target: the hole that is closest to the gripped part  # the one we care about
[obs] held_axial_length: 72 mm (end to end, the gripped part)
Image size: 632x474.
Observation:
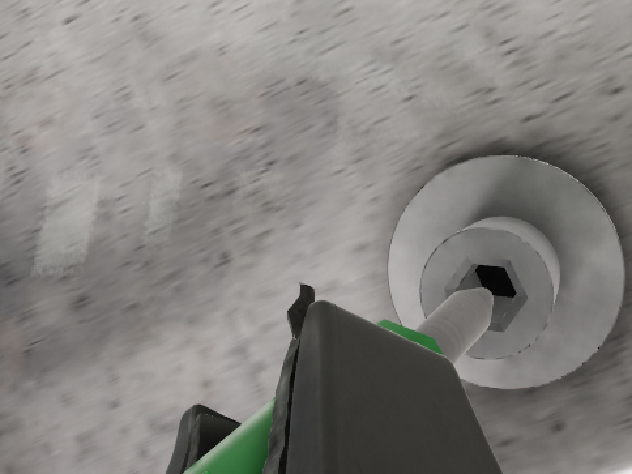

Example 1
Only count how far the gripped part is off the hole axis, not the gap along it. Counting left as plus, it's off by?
-1.3 mm

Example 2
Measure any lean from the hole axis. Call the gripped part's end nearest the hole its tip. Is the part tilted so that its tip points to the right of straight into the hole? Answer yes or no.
yes

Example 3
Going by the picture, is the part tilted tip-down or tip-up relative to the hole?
tip-up

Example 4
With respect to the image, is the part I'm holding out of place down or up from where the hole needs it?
up
